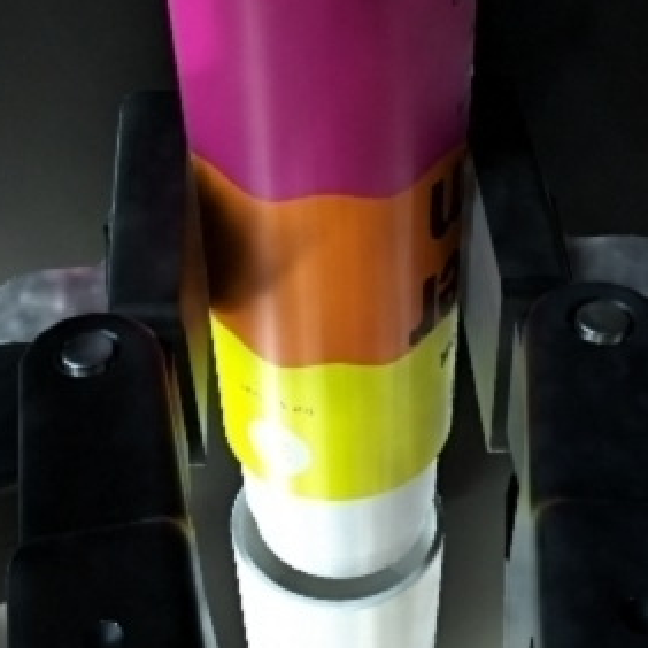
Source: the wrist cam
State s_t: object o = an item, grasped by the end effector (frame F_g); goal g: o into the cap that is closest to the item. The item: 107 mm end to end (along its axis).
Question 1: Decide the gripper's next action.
It's lined up and straight, so push it straight in.
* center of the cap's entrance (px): (337, 517)
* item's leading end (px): (340, 509)
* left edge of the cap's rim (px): (238, 519)
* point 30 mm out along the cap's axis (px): (333, 371)
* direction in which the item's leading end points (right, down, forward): [0.05, 0.72, 0.70]
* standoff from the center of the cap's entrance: 2.0 mm
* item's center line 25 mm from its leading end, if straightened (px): (337, 388)
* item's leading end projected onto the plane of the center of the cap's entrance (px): (341, 518)
